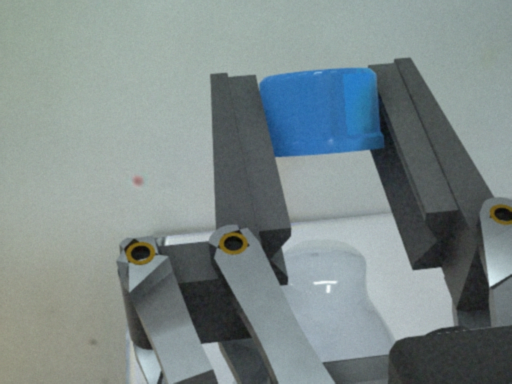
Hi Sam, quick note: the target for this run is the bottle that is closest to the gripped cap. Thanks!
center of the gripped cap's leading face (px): (322, 152)
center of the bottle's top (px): (322, 264)
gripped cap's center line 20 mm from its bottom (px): (317, 76)
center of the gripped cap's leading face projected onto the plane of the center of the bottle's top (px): (323, 267)
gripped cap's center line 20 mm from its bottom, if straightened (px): (322, 83)

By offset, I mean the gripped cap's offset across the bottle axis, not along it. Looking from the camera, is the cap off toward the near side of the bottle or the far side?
Near side

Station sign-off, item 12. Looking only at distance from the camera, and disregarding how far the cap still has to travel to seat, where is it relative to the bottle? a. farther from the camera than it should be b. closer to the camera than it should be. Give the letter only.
b

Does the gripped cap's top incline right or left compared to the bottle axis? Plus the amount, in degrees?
left, 4°

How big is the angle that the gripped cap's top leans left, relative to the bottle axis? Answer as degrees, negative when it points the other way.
4

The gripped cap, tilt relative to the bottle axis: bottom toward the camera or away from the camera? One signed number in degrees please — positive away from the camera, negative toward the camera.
-27
